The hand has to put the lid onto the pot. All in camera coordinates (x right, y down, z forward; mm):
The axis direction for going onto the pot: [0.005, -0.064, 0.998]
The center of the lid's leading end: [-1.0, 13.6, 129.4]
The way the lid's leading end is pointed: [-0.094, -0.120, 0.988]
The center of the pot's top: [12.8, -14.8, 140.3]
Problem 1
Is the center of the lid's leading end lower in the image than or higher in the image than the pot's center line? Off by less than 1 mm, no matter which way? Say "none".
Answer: lower

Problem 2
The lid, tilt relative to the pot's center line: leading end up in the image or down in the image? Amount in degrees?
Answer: up, 3°

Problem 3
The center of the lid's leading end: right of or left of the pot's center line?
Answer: left

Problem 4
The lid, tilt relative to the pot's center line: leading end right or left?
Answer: left
